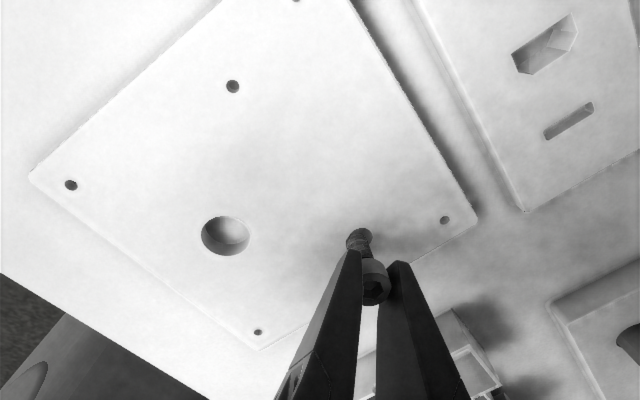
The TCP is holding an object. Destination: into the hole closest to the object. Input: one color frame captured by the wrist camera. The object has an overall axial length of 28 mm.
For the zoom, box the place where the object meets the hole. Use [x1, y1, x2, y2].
[310, 220, 410, 320]
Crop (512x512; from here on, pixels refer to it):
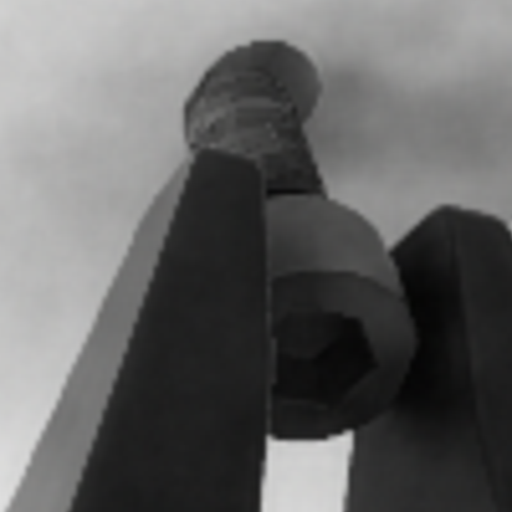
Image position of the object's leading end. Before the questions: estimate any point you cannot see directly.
(237, 113)
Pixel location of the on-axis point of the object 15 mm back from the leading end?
(273, 231)
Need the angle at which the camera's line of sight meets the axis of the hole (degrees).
37 degrees
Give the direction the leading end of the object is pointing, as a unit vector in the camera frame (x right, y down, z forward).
[-0.07, -0.40, 0.91]
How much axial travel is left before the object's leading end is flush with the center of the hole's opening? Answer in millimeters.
1.5 mm
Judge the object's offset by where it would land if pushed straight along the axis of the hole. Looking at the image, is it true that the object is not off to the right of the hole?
Yes
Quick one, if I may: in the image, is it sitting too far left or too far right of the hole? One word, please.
left
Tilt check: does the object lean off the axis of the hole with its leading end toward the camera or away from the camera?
Away
